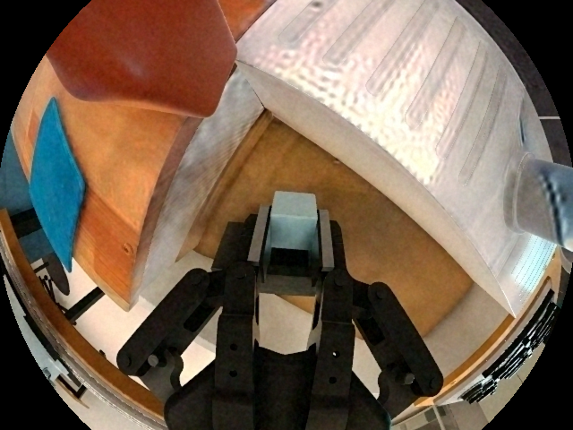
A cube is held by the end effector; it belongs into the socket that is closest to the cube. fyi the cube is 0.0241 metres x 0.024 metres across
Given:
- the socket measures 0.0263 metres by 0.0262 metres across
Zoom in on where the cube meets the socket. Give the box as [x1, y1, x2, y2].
[260, 190, 380, 310]
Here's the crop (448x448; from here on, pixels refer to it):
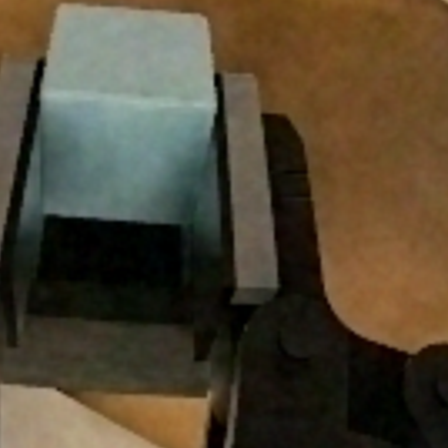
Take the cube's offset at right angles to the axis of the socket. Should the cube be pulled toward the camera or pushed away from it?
pulled
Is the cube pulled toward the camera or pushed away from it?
pushed
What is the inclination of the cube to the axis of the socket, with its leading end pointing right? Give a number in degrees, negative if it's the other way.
-1.9
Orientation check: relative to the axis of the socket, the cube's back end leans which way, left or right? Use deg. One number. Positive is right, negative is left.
1.9
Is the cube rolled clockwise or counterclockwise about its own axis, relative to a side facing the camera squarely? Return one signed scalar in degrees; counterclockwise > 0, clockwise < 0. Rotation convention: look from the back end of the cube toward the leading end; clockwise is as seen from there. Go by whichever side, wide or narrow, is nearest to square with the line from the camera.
1.6
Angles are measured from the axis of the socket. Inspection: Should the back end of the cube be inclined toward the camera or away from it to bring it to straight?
The back end should be inclined 4.4° toward the camera.
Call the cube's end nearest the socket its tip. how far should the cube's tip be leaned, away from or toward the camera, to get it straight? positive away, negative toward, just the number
+4.4°
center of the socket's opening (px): (112, 218)
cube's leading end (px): (119, 169)
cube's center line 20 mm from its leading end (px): (128, 71)
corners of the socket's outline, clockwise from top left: (44, 156), (189, 165), (190, 288), (24, 277)
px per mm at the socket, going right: 6.0
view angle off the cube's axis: 46.4°
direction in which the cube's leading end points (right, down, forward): [-0.06, 0.79, 0.61]
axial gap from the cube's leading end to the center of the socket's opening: 7.4 mm
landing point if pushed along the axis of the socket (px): (117, 198)
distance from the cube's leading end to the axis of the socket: 4.6 mm
